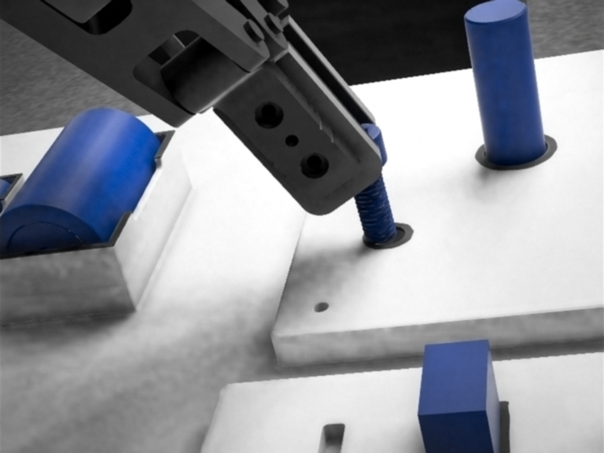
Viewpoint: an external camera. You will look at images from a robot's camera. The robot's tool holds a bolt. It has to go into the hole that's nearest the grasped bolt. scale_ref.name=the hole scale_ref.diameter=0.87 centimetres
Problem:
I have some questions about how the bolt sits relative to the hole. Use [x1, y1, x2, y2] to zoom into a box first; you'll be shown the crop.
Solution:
[320, 150, 430, 260]
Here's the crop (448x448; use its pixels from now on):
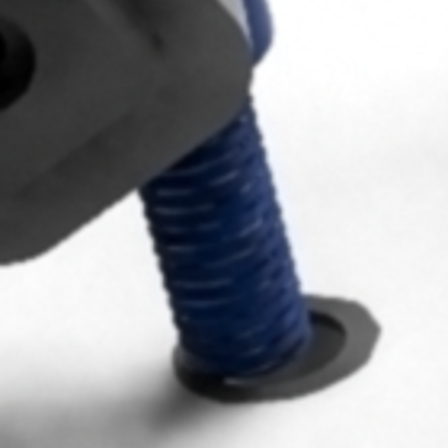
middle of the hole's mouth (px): (276, 347)
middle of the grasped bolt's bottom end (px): (248, 348)
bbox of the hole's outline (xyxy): [204, 310, 347, 385]
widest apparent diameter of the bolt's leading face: 133 px
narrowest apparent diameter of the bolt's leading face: 64 px
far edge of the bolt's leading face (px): (242, 317)
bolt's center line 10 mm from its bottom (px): (211, 208)
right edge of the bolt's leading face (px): (313, 332)
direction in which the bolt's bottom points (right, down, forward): [0.26, 0.85, 0.46]
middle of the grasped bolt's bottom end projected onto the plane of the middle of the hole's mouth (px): (250, 355)
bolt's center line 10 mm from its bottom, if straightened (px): (218, 208)
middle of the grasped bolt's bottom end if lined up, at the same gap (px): (274, 341)
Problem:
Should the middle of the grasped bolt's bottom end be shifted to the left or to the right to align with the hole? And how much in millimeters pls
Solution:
right, 2 mm
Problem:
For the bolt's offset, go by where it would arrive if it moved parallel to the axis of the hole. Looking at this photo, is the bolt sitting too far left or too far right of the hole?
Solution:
It's sitting too far left.
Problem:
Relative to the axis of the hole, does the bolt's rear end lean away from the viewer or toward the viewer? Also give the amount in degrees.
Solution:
away, 1°
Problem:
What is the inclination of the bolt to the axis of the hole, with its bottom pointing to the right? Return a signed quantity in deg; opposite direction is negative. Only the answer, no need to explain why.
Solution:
2
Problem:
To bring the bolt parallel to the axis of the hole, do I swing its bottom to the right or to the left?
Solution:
left
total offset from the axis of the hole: 2 mm
